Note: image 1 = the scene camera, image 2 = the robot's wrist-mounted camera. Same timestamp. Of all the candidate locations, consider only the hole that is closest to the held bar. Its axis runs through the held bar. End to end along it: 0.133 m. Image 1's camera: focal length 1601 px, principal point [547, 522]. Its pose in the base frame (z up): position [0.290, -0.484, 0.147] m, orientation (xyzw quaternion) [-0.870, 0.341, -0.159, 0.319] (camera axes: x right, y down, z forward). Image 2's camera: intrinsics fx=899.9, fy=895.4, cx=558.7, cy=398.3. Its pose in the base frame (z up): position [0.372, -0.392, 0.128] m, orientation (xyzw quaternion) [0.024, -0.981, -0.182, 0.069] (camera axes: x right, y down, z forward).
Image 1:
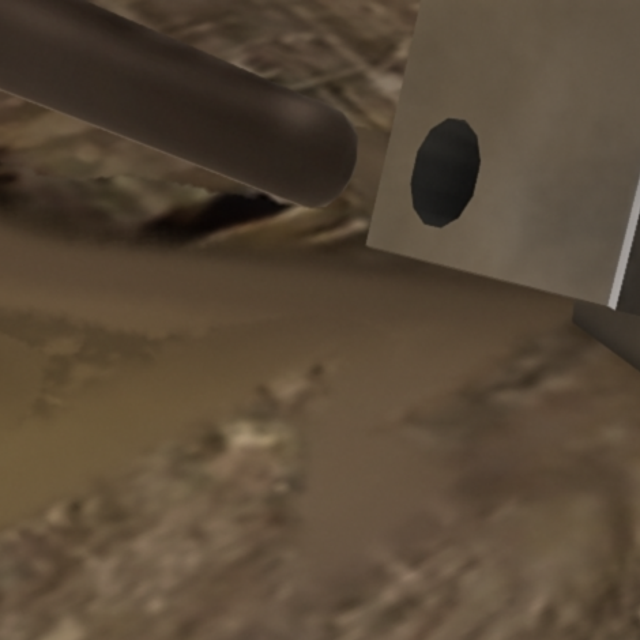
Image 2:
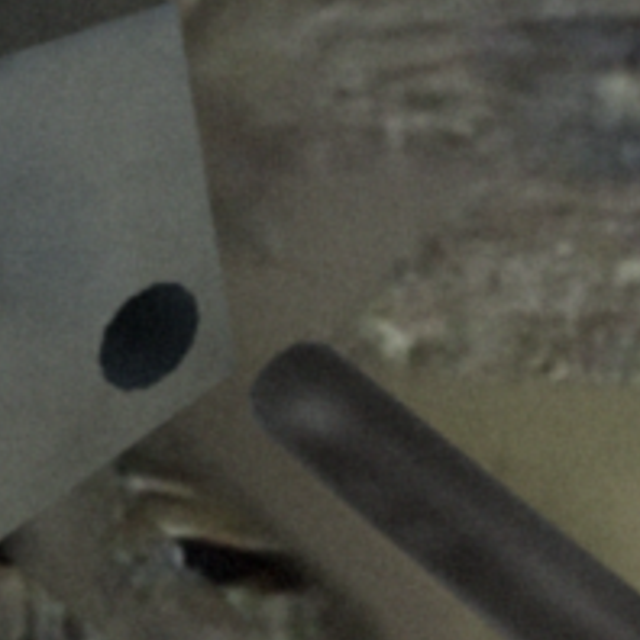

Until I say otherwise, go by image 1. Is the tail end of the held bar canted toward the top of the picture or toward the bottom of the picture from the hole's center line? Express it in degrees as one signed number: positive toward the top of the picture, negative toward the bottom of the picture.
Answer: +4

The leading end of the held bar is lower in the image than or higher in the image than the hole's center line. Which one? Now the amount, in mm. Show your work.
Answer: Leading end at [347, 168], hole at [444, 172]
Gap along the axis ≈ 15.7 mm
Pushed straight in, it lands at [446, 196]
Its miss has a component of 22.1 px toward the bottom of the picture
Scale that way ≈ 7.98 px/mm
Offset = 22.1 / 7.98 = 2.8 mm
So: 2.8 mm lower

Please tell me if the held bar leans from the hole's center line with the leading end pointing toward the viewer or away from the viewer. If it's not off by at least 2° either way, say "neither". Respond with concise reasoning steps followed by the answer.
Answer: If it were straight, the held bar would be seen about 55° from end-on
It's seen about 64° from end-on
Its tail end leans 64 - 55 = 9° away from the viewer, so its leading end points toward the viewer
So: Toward

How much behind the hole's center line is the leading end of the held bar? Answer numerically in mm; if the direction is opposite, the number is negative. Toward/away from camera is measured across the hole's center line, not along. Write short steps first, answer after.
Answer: Image 1: leading end at [347, 168], hole at [444, 172]
Image 2: leading end at [272, 370], hole at [151, 337]
Let g be the gap along the axis, d the offset away from image 1's camera, and s the offset downward in image 1
s ≈ 2.8 mm
In image 1 it looks 11.3 mm out along the axis: 0.78 g + 0.62 d - 0.01 s = 11.3
In image 2 it looks -3.2 mm across the axis (down is positive): 0.62 d - 0.78 s = -3.2
Solving: g = 15.8 mm, d = -1.6 mm
So: -1.6
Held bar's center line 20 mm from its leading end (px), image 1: [195, 110]
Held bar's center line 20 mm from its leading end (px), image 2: [406, 476]
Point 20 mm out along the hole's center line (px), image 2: [285, 410]
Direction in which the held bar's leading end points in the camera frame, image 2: [-0.79, -0.57, 0.23]
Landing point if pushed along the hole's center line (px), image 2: [169, 315]
